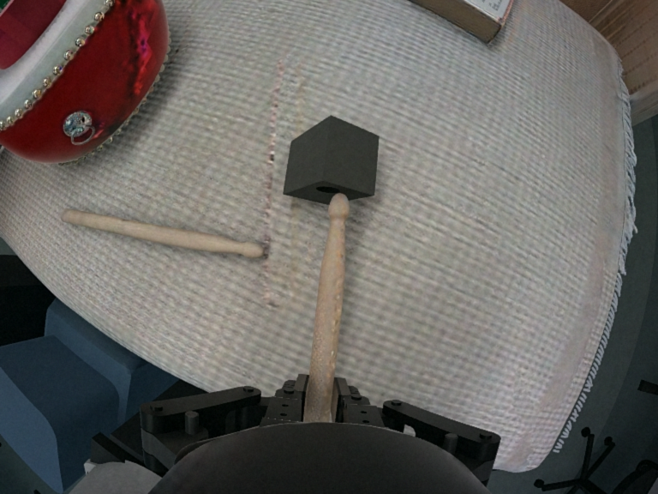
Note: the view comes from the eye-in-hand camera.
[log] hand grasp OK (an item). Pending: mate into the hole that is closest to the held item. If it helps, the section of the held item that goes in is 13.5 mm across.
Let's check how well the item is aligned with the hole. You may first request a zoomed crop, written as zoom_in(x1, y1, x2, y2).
zoom_in(280, 170, 390, 280)
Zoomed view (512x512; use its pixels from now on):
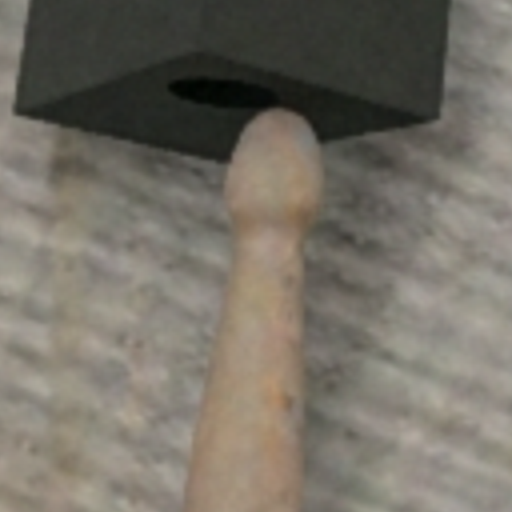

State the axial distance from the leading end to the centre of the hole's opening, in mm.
2.4 mm

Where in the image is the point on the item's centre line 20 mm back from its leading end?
(268, 251)

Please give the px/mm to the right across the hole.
7.1

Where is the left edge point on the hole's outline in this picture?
(167, 87)

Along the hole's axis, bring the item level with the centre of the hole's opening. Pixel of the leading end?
(284, 96)

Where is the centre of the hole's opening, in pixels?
(224, 94)

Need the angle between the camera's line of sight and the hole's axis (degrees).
76°

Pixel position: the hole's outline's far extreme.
(224, 107)

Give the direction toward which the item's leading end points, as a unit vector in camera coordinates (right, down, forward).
[0.10, -0.98, 0.18]

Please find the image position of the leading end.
(282, 113)

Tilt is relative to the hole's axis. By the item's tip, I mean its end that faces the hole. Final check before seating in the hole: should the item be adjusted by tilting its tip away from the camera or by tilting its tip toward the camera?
It should be adjusted by tilting its tip 7° toward the camera.

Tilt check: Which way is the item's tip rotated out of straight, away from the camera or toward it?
The tip is rotated 7° away from the camera.

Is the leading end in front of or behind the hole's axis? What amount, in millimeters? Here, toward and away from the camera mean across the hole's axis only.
Can't tell exactly from this view: somewhere between 7.0 mm in front and 3.0 mm behind. A closer look or another angle would help.
